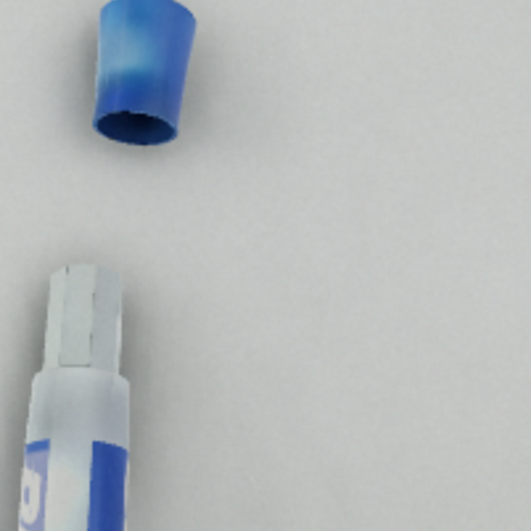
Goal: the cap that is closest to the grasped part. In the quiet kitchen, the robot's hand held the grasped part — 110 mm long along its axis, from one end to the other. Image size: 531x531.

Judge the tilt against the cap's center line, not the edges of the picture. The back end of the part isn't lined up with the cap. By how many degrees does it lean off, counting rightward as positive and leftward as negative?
+3°
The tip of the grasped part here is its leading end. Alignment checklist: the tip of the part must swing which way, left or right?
right
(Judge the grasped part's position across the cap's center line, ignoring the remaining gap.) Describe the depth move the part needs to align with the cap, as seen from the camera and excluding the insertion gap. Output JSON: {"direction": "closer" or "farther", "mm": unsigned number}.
{"direction": "closer", "mm": 3}
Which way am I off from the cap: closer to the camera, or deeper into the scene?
Deeper into the scene.
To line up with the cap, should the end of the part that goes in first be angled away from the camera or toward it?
toward
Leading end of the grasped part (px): (87, 280)
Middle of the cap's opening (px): (135, 128)
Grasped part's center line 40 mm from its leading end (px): (73, 507)
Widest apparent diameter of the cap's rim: 78 px
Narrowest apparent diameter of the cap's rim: 30 px
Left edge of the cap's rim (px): (95, 123)
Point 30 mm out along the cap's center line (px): (115, 289)
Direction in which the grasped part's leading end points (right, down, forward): [0.05, -0.92, 0.38]
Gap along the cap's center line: 2.8 cm
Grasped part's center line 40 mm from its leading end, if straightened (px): (59, 508)
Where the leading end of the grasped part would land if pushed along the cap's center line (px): (106, 132)
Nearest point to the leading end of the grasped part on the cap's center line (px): (116, 280)
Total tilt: 14°
